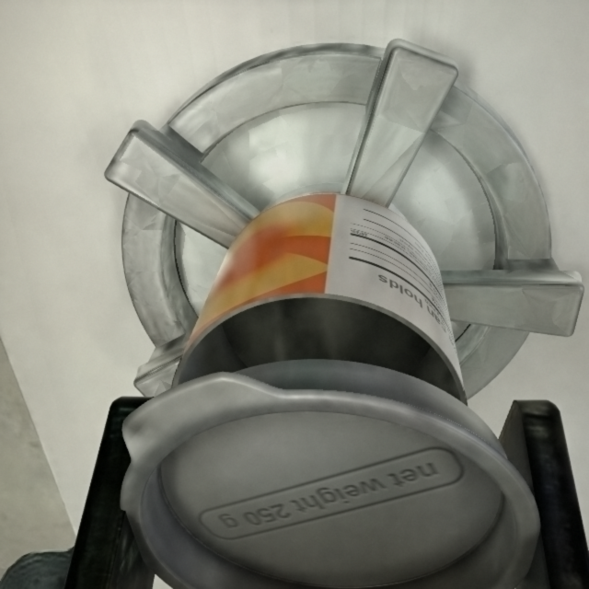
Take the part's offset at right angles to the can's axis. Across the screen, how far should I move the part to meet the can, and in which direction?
3 mm to the left
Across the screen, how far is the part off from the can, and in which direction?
3 mm to the right
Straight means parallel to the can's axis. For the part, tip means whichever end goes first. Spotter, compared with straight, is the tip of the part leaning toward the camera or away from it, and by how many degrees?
Toward the camera, 8°
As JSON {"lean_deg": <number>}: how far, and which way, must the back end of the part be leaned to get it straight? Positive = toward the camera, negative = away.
{"lean_deg": 8}
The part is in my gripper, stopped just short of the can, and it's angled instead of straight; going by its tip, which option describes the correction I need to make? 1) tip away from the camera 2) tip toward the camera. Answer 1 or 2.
1
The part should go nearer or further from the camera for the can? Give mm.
Further, 10 mm.
